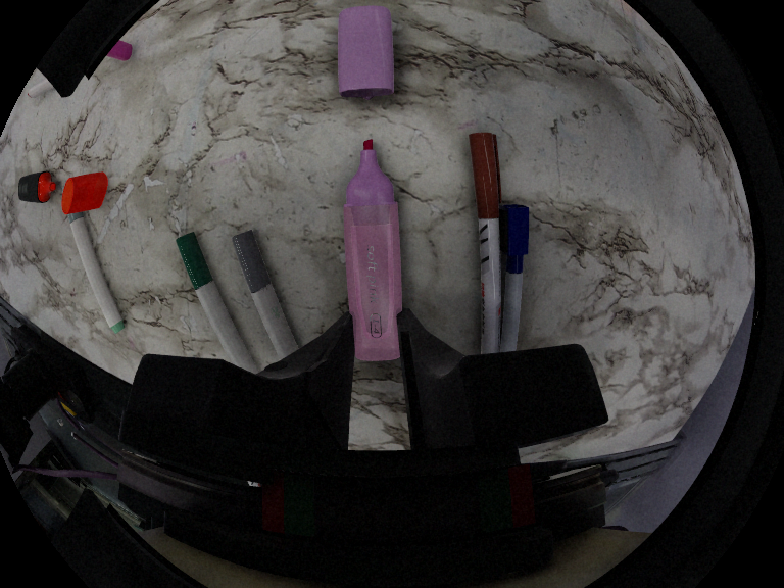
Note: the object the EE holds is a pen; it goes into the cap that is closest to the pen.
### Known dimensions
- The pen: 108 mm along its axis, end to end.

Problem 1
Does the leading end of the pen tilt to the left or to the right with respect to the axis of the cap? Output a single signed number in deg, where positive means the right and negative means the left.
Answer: 0
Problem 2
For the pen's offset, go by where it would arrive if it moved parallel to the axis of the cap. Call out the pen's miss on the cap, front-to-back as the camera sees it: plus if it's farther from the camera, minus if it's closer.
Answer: +6.3 mm
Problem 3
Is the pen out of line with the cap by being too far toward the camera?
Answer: No
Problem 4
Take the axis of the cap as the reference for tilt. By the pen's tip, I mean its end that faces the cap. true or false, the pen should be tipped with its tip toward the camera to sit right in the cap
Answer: true
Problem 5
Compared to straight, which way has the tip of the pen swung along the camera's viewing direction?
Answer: Away from the camera
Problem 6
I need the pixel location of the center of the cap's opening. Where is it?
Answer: (366, 92)
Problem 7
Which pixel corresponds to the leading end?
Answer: (368, 139)
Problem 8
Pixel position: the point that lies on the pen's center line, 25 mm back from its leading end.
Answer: (370, 191)
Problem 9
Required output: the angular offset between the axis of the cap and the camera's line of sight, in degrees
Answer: 75
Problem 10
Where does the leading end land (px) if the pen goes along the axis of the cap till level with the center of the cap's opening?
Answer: (366, 96)
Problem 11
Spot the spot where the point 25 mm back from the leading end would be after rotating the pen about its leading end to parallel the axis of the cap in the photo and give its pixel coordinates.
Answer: (370, 191)
